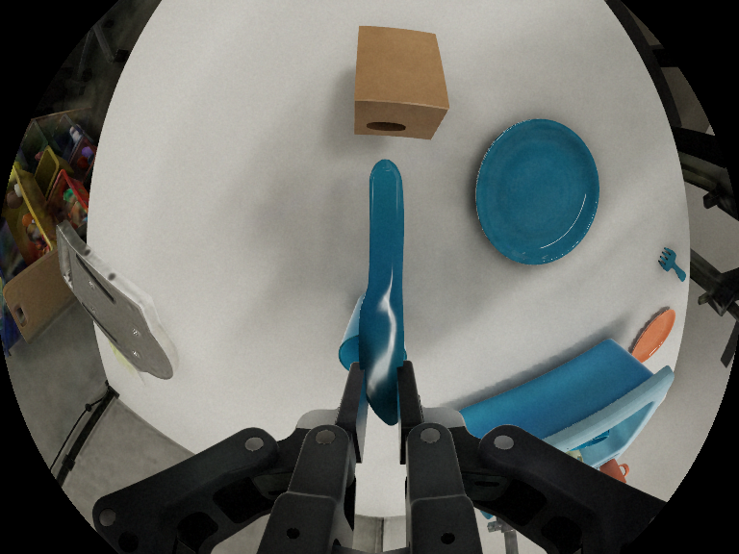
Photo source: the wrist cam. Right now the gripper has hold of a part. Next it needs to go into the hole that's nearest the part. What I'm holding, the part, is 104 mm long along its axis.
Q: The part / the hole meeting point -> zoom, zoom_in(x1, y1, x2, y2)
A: zoom_in(290, 90, 480, 280)
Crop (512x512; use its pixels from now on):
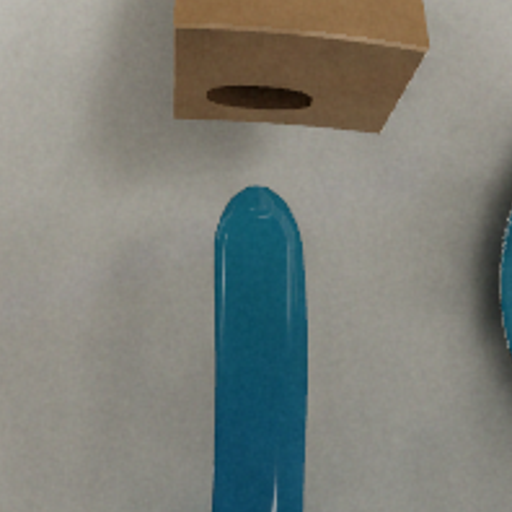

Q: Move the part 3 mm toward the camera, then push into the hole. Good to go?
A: No. Tilt the part's tail end 5 deg toward the camera, pivoting on its leading end. Then make that move, and guide it straight in.
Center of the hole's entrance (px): [259, 97]
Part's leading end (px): [257, 188]
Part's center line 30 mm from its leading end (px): [258, 411]
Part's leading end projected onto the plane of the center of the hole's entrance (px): [256, 110]
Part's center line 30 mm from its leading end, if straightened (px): [257, 409]
